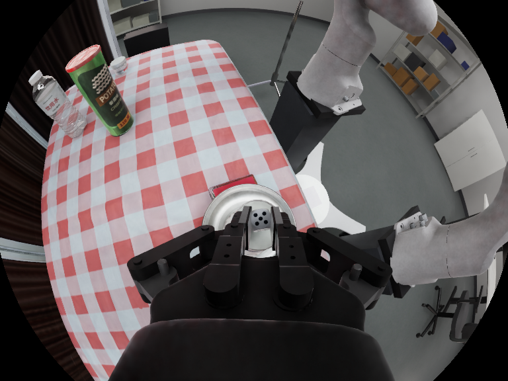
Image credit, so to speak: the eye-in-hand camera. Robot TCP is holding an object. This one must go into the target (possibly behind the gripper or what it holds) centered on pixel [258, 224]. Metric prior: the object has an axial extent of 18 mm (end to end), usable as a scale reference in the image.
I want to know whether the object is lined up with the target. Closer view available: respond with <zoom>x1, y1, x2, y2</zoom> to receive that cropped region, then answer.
<zoom>200, 170, 300, 270</zoom>
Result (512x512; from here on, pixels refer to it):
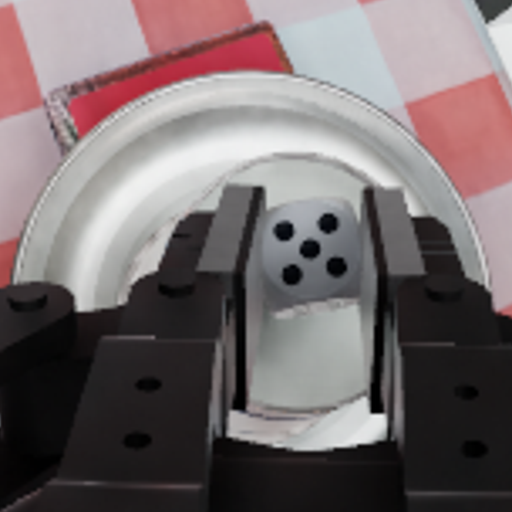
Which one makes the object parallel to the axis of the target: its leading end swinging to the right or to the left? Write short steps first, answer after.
Leading end at (311, 267)
10 mm back along its center line: (310, 257)
If it were straight, that would be at (323, 258)
The difference has a component of 12.1 px to the left
At about 5.66 px/mm, that's 12.1 / 5.66 = 2.1 mm
Its rear end leans asin(2.1 / 10) = 12° that way, so its leading end points to the right
Final answer: Left
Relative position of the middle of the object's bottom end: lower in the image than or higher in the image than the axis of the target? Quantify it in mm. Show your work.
Leading end at (311, 267), target at (300, 279)
Gap along the axis ≈ 13.3 mm
Pushed straight in, it lands at (297, 277)
Its miss has a component of 1.9 px toward the top of the picture
Scale that way ≈ 5.03 px/mm
Offset = 1.9 / 5.03 = 0.4 mm
Final answer: Higher, 0.4 mm
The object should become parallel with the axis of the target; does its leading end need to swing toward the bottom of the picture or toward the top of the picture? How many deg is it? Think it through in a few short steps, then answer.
Leading end at (311, 267)
10 mm back along its center line: (310, 257)
If it were straight, that would be at (323, 258)
The difference has a component of 0.9 px toward the top of the picture
At about 5.72 px/mm, that's 0.9 / 5.72 = 0.2 mm
Its rear end leans asin(0.2 / 10) = 1° that way, so its leading end points toward the bottom of the picture
Final answer: Up, 1 deg
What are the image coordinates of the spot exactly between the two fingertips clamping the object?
(312, 255)
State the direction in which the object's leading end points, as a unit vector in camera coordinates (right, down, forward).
[0.04, 0.34, 0.94]
